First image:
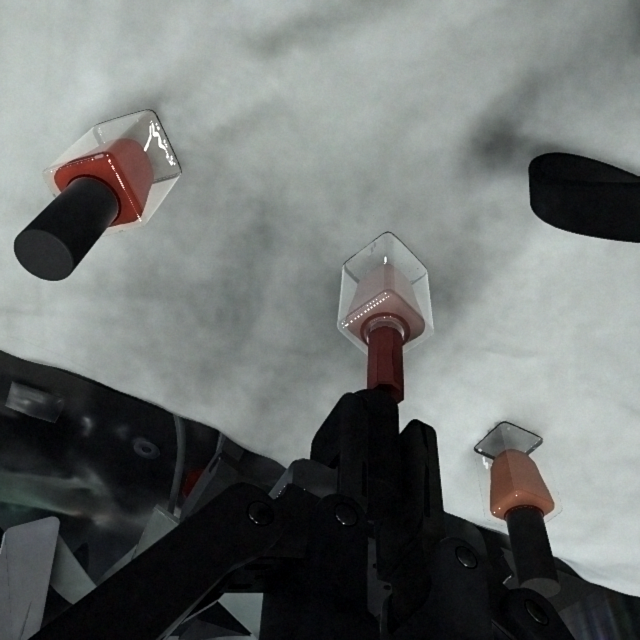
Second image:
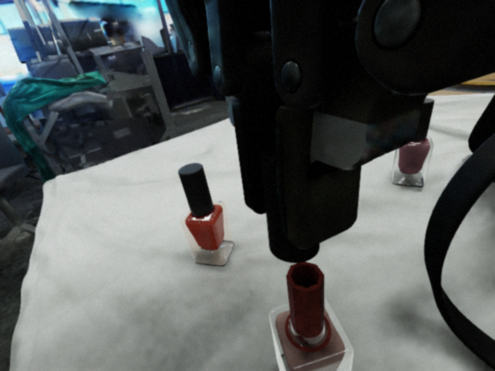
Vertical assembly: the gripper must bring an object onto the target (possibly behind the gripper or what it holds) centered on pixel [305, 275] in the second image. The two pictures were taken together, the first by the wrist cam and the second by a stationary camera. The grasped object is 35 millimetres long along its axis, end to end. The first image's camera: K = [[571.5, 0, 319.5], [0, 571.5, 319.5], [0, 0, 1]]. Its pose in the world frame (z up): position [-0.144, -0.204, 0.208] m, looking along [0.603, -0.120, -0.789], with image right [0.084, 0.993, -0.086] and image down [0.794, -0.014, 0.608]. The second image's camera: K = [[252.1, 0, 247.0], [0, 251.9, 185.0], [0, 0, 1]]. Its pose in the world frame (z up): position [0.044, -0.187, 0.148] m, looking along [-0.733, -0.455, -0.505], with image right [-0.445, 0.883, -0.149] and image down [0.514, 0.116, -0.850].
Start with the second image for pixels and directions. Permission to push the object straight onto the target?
Not yet. Tilt the object's back end 4° to the near side, pivoting on its leading end. Move the object 3.1 mm right and 4.6 mm to the near side. Then push it straight on.
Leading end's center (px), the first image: (370,409)
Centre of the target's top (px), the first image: (385,394)
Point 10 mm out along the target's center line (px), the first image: (385,417)
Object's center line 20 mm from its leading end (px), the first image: (369,458)
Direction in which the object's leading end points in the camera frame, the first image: [0.09, -0.55, 0.83]
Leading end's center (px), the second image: (293,245)
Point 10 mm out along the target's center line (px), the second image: (303,254)
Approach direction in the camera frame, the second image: [0.15, 0.85, 0.51]
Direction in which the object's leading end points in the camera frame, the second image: [0.11, 0.88, 0.45]
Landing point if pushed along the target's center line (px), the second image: (295,265)
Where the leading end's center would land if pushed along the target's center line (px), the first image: (371,386)

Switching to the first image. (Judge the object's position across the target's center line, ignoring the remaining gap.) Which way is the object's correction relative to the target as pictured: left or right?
Right

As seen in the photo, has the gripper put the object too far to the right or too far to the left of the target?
It has put it too far to the left.
